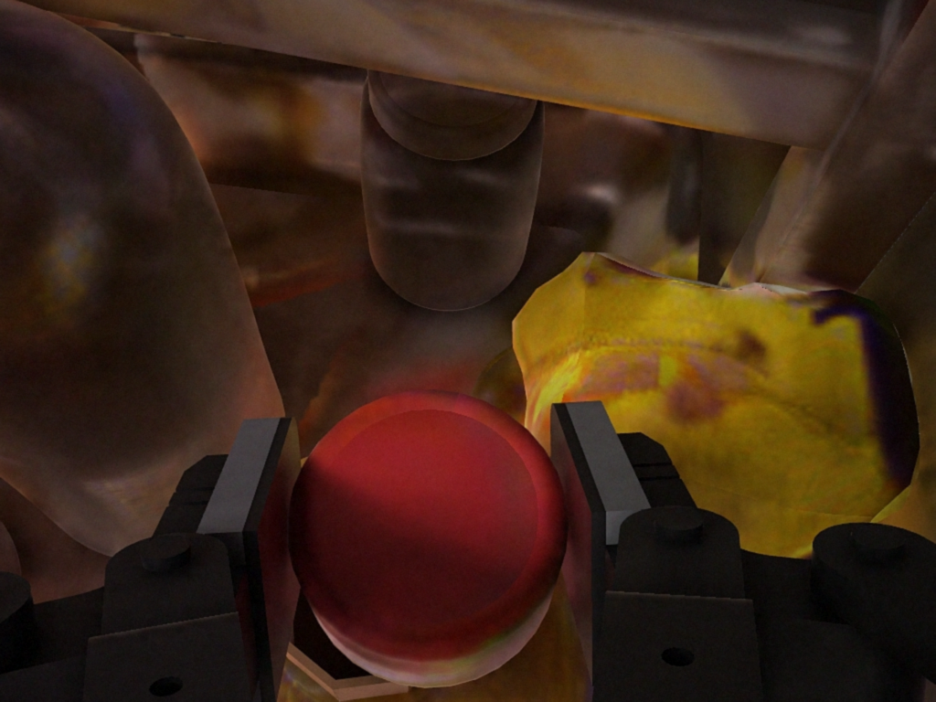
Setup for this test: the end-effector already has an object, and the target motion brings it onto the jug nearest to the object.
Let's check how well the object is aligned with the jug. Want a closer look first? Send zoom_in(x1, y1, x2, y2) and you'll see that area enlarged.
zoom_in(140, 132, 710, 702)
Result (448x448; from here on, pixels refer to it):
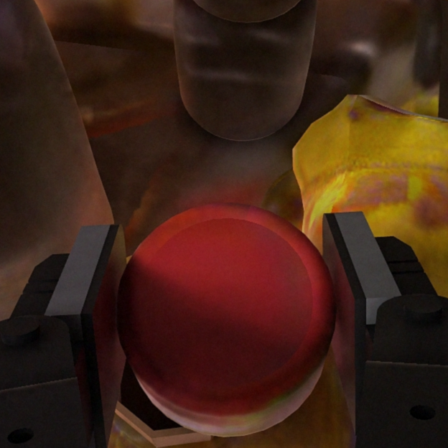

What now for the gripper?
Swing the object's top 2° toward the bottom of the picture, pivoting on its lower end. Shift the object 11.0 mm to the left. Then guide it straight on.
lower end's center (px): (228, 336)
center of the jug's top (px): (174, 363)
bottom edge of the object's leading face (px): (227, 438)
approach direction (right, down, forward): [-0.04, 0.40, 0.92]
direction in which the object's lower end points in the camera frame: [-0.02, 0.44, 0.90]

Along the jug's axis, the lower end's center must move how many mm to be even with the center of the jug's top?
Hard to tell from nearly end-on: probably 13 to 32 mm. A look from the side would help.
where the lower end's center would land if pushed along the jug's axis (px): (228, 361)
